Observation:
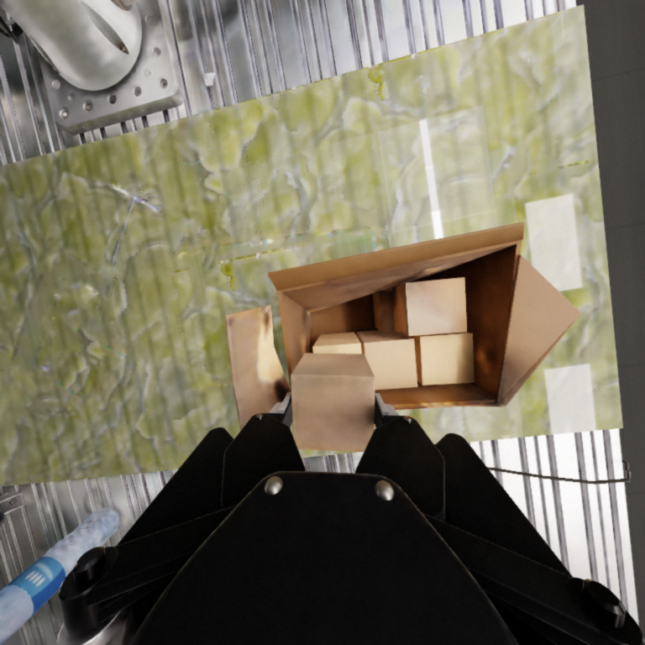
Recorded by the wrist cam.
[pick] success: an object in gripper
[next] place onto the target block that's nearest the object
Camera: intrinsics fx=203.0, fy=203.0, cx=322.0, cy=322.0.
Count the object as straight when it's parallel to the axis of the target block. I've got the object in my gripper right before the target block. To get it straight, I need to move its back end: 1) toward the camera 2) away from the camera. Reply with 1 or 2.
1

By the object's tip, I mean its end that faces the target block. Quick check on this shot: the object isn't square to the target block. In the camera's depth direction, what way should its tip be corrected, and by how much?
Away from the camera, 4°

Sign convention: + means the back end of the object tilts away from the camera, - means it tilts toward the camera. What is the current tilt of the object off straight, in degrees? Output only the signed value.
+4

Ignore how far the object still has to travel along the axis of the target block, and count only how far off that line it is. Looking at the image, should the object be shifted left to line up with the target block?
No

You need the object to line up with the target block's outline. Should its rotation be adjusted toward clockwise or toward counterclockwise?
It should be adjusted toward counterclockwise.

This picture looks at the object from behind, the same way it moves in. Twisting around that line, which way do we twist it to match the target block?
Counterclockwise.
